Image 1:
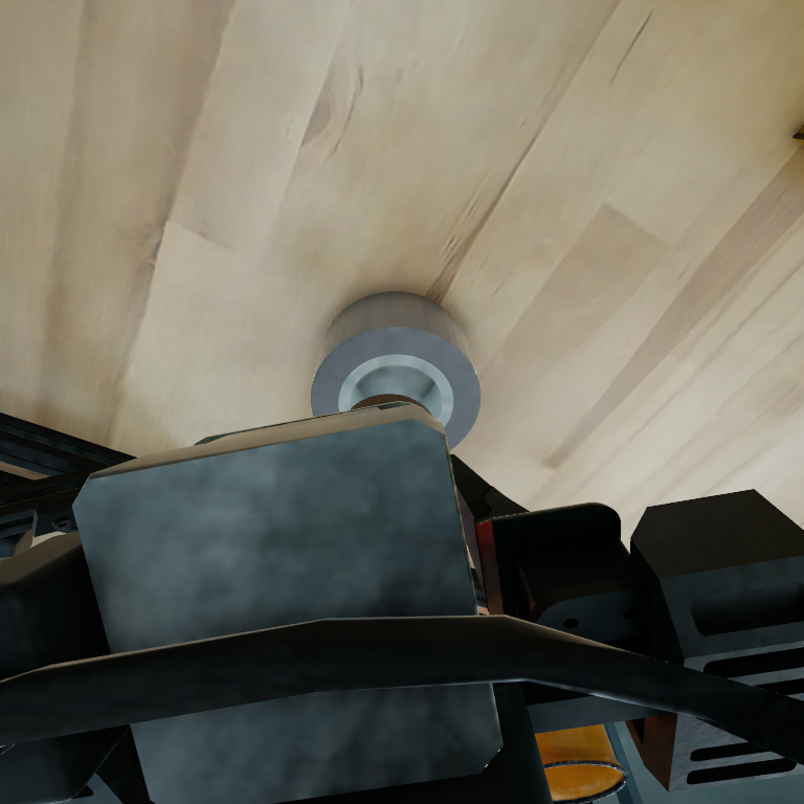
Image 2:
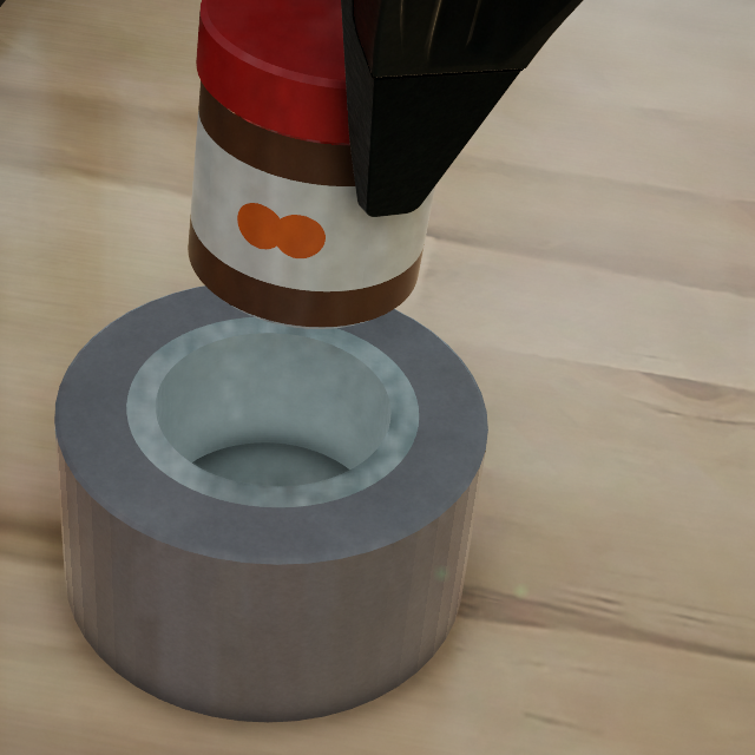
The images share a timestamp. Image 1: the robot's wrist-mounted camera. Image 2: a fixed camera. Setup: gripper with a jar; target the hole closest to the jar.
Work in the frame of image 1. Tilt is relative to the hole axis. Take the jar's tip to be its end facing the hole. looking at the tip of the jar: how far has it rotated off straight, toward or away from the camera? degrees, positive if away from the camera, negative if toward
+3°
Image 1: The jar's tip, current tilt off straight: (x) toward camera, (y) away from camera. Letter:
y
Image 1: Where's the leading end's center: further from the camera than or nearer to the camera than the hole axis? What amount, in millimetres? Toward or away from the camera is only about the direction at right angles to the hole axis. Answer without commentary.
Nearer, 5.7 mm
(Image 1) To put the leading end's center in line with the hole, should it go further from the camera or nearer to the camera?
Further
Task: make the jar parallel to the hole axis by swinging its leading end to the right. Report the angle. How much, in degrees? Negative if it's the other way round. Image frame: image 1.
1
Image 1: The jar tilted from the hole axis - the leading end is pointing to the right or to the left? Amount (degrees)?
Left, 1°
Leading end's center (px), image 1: [388, 434]
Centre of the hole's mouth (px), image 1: [396, 405]
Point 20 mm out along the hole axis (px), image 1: [397, 429]
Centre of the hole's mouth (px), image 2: [274, 405]
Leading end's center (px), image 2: [303, 264]
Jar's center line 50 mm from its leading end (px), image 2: [334, 27]
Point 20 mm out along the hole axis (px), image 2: [277, 326]
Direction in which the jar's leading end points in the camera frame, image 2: [-0.14, 0.77, 0.63]
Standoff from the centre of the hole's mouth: 31.0 mm
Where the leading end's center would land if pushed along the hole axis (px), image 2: [295, 388]
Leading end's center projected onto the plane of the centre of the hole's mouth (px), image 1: [388, 396]
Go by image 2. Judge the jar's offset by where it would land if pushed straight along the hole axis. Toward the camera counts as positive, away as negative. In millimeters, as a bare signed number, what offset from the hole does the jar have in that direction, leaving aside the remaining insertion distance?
-5.6
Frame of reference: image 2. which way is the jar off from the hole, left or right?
right
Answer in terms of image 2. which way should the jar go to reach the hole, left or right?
left
